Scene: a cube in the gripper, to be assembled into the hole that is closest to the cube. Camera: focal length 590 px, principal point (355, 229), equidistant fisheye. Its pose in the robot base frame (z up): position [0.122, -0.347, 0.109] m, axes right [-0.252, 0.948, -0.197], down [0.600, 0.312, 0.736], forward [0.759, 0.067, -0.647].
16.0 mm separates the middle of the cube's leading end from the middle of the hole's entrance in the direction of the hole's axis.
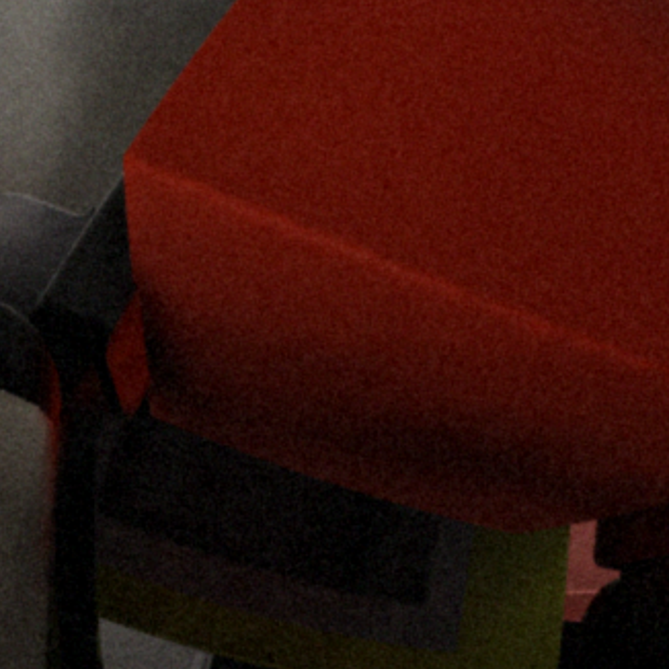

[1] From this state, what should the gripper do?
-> Swing the cube's back end 5° right and 4° toward the top of the picture, pivoting on its leading end. Turn it 2° counterclockwise, as seen from its back end. Move the cube 9.0 mm left and 10.1 mm toward the bottom of the picture. Then guide it straight in.

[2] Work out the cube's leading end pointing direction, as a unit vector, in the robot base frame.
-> [0.99, -0.05, -0.09]

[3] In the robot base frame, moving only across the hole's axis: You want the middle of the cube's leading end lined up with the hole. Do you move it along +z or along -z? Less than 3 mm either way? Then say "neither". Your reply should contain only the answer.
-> +z

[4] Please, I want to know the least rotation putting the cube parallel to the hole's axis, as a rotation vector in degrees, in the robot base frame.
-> [-1, -5, -4]

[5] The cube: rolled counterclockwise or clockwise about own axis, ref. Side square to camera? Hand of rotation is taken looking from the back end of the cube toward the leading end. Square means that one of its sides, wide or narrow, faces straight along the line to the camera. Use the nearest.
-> counterclockwise

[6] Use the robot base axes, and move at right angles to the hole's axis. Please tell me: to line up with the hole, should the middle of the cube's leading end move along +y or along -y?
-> -y

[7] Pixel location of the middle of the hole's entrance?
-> (299, 407)

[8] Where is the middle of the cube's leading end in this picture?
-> (389, 318)

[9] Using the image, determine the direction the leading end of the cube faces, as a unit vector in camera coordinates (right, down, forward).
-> [-0.28, 0.51, 0.81]

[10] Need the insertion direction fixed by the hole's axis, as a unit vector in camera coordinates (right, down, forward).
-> [-0.36, 0.56, 0.75]

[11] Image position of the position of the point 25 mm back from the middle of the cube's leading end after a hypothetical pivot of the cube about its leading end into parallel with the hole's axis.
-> (474, 225)
